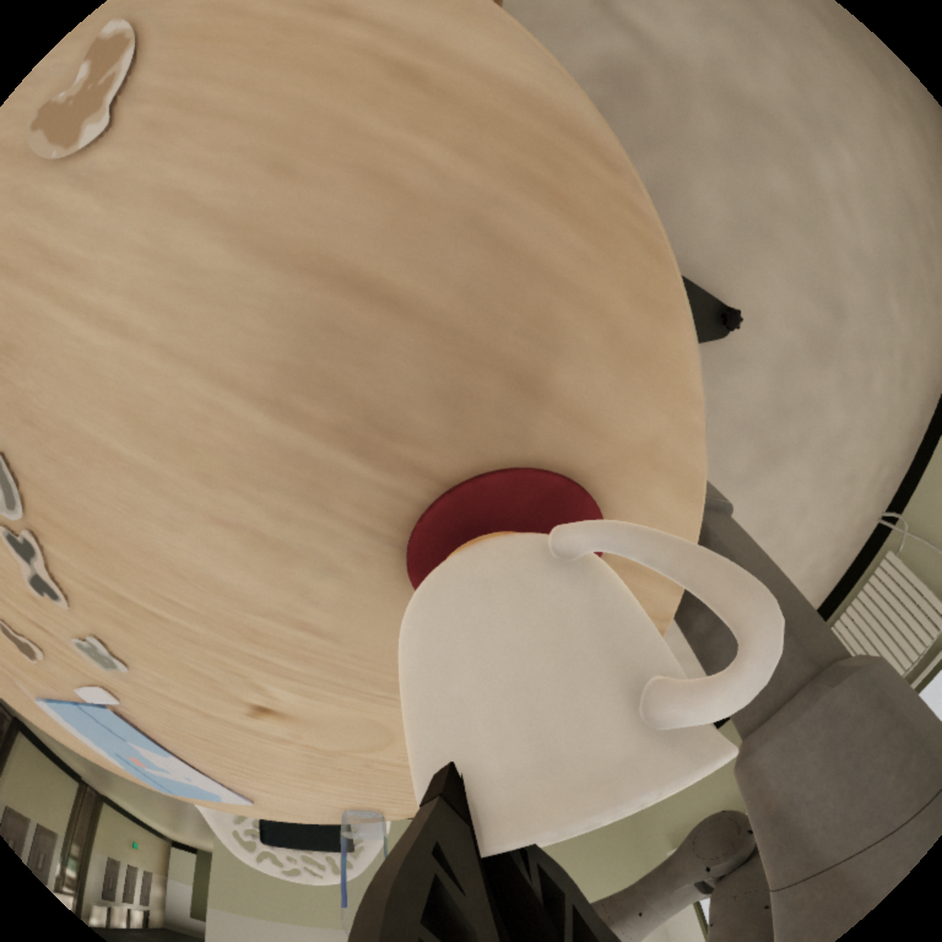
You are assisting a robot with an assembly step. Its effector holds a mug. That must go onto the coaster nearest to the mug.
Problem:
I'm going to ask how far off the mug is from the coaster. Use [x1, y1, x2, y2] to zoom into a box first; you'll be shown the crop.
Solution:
[50, 372, 620, 942]
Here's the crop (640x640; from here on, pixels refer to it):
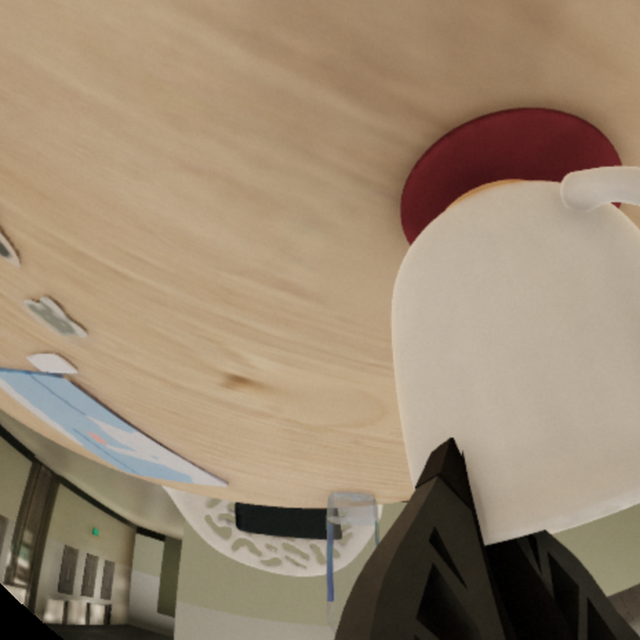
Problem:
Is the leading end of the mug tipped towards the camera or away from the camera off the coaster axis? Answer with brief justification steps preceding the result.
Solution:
Leading end at (497, 226)
50 mm back along its center line: (541, 345)
If it were straight, that would be at (526, 341)
The difference has a component of 8.8 px away from the camera
At about 1.64 px/mm, that's 8.8 / 1.64 = 5.4 mm
Its rear end leans asin(5.4 / 50) = 6° that way, so its leading end points towards the camera
Answer: towards
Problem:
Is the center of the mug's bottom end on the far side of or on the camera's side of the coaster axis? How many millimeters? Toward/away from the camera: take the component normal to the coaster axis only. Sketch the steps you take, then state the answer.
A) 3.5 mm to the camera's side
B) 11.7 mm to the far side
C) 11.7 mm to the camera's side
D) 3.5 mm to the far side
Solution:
Leading end at (497, 226), coaster at (517, 212)
Gap along the axis ≈ 17.0 mm
Pushed straight on, it lands at (490, 197)
Its miss has a component of 21.5 px towards the camera
Scale that way ≈ 1.84 px/mm
Offset = 21.5 / 1.84 = 11.7 mm
Answer: C
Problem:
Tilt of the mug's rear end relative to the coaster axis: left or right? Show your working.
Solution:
Leading end at (497, 226)
50 mm back along its center line: (541, 345)
If it were straight, that would be at (526, 341)
The difference has a component of 13.0 px right
At about 3.43 px/mm, that's 13.0 / 3.43 = 3.8 mm
Its rear end leans asin(3.8 / 50) = 4° that way, so its leading end points left
Answer: right
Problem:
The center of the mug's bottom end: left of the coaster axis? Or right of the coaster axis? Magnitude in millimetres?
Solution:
left, 8.6 mm
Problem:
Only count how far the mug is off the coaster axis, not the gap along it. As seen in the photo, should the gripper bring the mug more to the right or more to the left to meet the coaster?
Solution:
It should bring it more to the right.
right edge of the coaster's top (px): (625, 179)
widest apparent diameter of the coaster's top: 229 px
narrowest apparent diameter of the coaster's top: 168 px
